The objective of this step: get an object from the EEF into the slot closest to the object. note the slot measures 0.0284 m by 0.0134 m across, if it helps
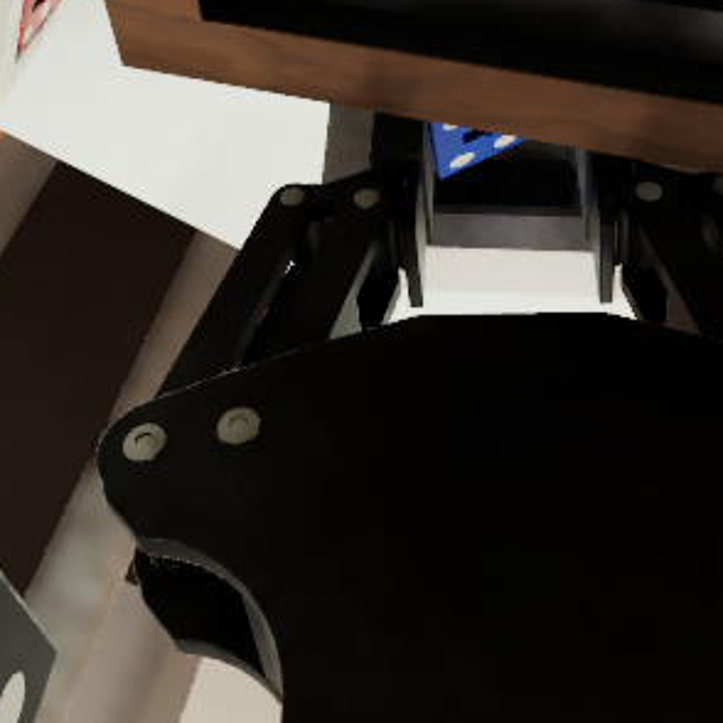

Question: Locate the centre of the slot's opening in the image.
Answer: [494, 167]
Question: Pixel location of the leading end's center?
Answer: [493, 125]
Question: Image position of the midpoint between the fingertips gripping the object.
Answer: [503, 116]
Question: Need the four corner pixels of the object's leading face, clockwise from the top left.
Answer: [413, 131], [545, 70], [573, 118], [438, 181]
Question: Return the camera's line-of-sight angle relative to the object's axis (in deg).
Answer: 22.9
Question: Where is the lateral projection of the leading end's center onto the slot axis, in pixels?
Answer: [492, 161]
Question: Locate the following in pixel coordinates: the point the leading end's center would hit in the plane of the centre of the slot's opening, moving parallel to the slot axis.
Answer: [494, 131]
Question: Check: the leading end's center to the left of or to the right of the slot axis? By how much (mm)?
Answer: 1.7 mm right
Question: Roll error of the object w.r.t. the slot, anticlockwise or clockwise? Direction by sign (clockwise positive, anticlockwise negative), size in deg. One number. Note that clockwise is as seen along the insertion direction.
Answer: -28.8
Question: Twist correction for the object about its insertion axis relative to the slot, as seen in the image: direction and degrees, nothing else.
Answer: clockwise 28.8°
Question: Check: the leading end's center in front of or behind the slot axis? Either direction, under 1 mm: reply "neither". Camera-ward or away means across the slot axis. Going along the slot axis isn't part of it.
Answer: behind
